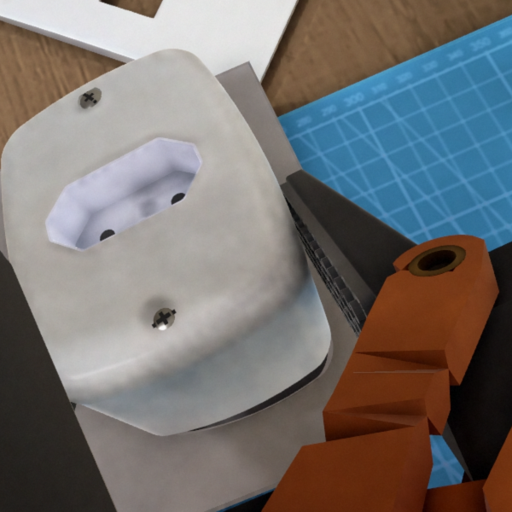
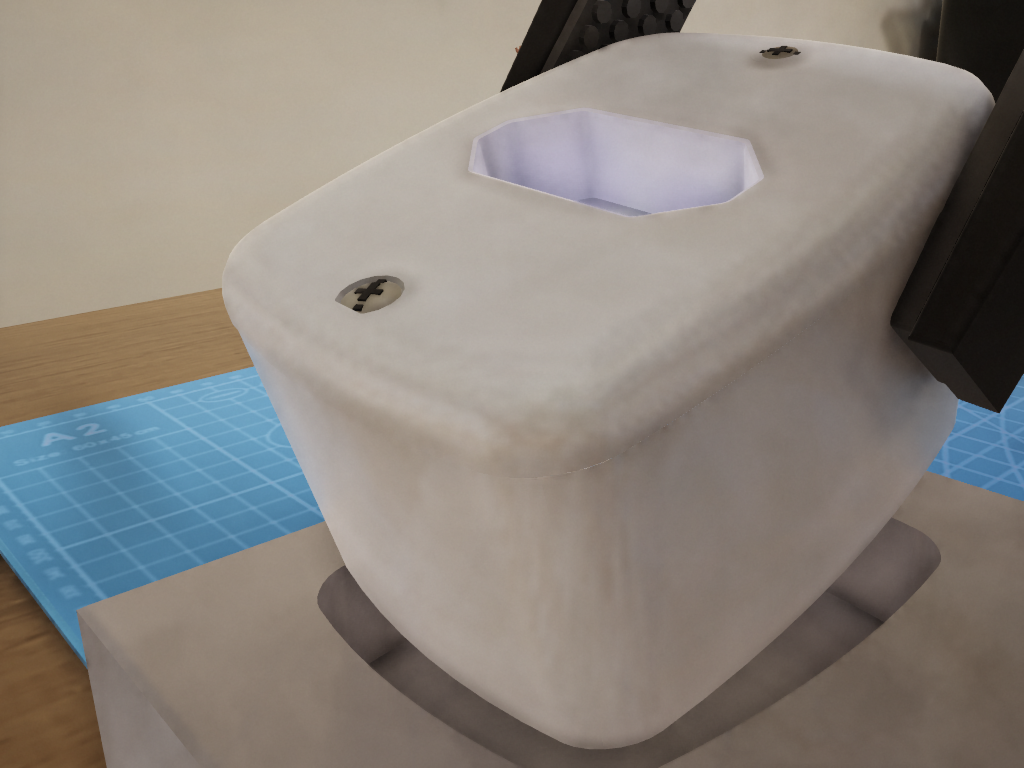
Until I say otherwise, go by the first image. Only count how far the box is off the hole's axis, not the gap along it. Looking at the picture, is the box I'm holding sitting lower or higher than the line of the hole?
lower

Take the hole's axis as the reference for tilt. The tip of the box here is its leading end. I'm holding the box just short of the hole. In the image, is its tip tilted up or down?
Down

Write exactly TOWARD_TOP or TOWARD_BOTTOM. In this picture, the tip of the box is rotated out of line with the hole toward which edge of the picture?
TOWARD_BOTTOM

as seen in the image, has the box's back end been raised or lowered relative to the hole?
it's been raised.

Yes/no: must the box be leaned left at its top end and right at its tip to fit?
no

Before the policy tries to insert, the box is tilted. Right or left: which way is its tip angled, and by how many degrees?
Right, 13 degrees
